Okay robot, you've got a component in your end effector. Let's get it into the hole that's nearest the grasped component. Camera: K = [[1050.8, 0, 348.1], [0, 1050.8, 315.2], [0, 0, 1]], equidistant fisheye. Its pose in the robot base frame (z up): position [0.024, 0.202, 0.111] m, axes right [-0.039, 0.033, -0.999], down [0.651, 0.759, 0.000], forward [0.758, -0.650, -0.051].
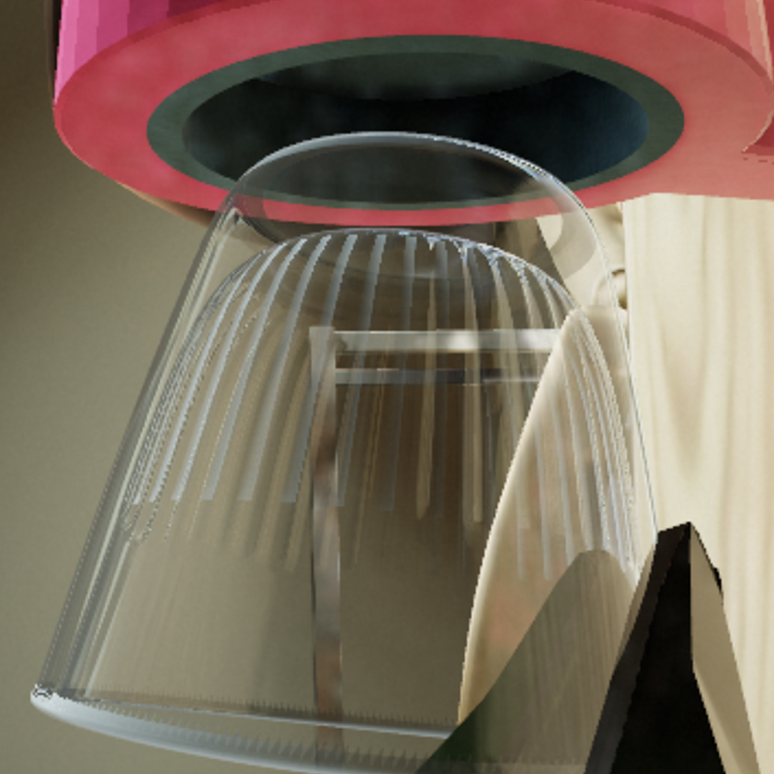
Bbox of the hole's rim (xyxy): [182, 52, 649, 203]
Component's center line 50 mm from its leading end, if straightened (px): (416, 548)
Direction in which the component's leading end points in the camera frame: [0.11, -0.94, 0.33]

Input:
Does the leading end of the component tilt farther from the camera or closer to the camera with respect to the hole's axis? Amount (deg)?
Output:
Farther, 10.8°

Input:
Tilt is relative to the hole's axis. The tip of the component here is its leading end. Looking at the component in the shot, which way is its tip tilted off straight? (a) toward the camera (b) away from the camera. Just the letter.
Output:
b

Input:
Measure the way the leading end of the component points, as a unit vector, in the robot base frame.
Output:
[-0.37, -0.92, -0.12]
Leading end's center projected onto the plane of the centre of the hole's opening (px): (410, 169)
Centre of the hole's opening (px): (415, 143)
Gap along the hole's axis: 7.7 mm
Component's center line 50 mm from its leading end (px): (379, 545)

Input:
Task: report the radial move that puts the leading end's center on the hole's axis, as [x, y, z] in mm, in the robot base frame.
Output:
[-11.2, 6.9, 0.7]
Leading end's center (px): (411, 218)

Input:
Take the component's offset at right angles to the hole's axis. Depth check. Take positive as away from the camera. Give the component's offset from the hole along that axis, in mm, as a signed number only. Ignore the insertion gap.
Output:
+13.1

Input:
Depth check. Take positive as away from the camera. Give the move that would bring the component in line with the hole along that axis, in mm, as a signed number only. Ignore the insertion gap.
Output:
-13.1
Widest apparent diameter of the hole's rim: 467 px
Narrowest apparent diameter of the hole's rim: 150 px

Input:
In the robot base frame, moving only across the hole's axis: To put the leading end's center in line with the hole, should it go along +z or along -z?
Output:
+z

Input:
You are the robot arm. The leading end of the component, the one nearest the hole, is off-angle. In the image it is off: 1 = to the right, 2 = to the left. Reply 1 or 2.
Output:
1
